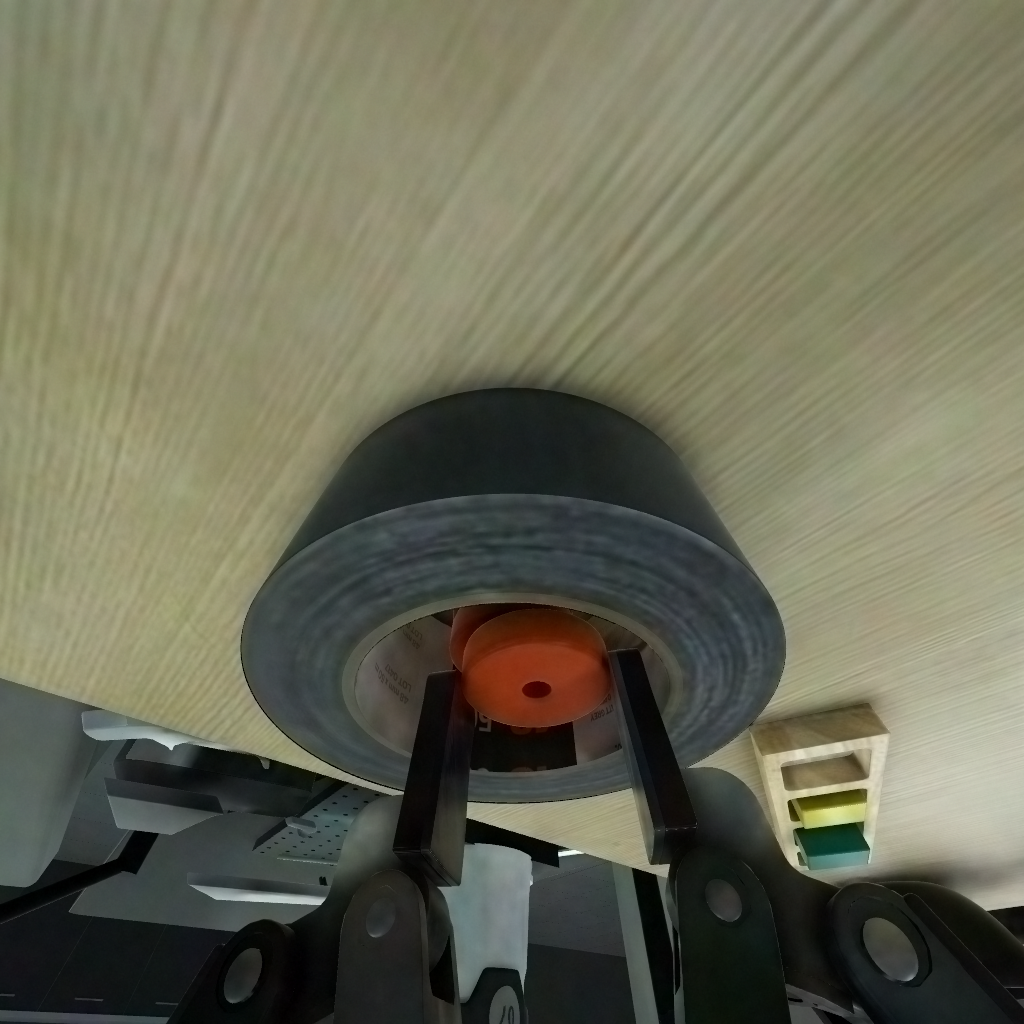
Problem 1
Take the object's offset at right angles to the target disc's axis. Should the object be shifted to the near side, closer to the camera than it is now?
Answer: No

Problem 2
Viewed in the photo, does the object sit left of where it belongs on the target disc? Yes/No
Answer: No

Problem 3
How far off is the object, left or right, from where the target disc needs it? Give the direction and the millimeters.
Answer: 6 mm right

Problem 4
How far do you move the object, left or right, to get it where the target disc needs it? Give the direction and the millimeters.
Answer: 6 mm left

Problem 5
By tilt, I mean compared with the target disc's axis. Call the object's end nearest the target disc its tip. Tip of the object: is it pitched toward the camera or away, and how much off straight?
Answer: Away, 2°

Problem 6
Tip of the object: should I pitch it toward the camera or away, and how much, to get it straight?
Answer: Toward, 2°

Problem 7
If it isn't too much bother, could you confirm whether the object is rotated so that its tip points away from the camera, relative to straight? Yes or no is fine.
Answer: Yes
